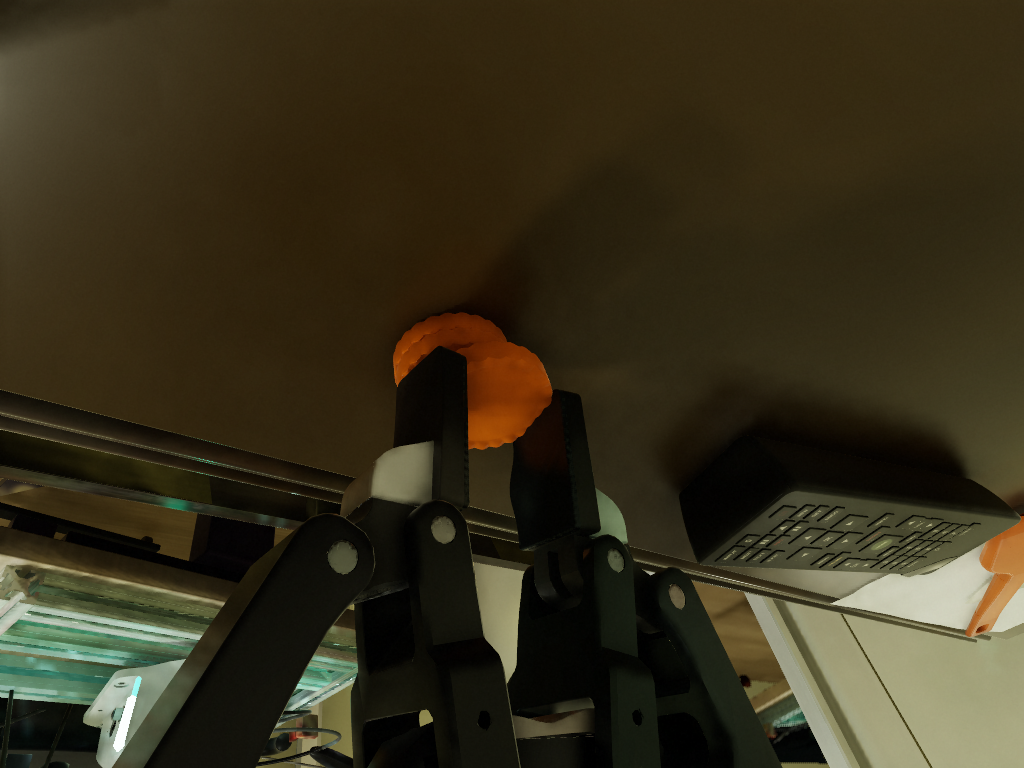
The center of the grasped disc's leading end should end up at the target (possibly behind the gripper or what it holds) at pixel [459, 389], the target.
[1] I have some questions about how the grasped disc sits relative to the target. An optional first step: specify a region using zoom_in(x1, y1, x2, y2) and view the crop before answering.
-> zoom_in(360, 190, 670, 500)
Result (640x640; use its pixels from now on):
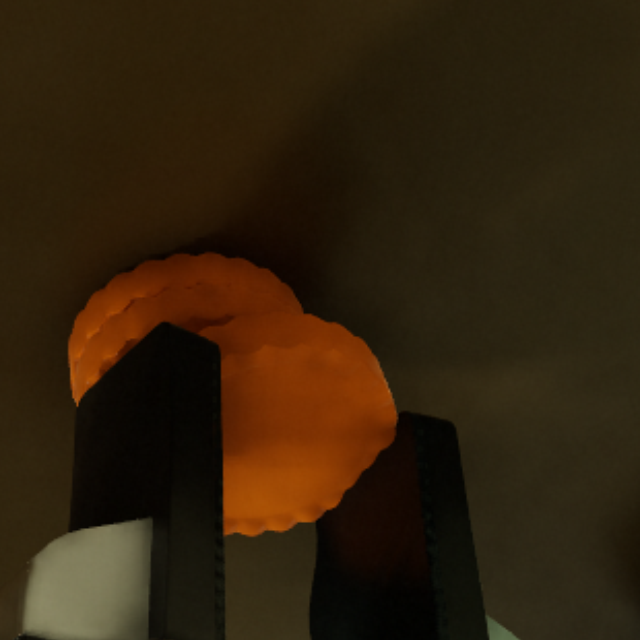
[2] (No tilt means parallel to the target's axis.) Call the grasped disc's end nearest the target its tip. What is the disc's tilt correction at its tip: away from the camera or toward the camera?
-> The tip needs 2° toward the camera.
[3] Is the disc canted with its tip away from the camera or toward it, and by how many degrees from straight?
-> Tip away from the camera, 2°
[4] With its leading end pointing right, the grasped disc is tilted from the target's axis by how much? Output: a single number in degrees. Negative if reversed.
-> -2
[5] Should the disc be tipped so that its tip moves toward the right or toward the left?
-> Its tip should move toward the right.
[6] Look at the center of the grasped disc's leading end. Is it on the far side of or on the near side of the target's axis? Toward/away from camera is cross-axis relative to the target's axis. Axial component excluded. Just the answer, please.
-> near side
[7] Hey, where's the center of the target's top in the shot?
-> (206, 412)
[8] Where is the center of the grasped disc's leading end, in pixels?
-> (258, 410)
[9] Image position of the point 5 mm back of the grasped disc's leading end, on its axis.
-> (266, 439)
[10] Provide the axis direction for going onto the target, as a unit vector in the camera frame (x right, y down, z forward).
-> [-0.19, -0.71, 0.67]
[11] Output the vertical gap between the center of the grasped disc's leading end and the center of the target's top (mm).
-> 3.8
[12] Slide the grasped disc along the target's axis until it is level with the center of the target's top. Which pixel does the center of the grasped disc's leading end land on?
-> (253, 389)
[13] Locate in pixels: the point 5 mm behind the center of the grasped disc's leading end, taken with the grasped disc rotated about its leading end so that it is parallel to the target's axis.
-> (265, 440)
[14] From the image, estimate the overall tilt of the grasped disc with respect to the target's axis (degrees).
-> 3
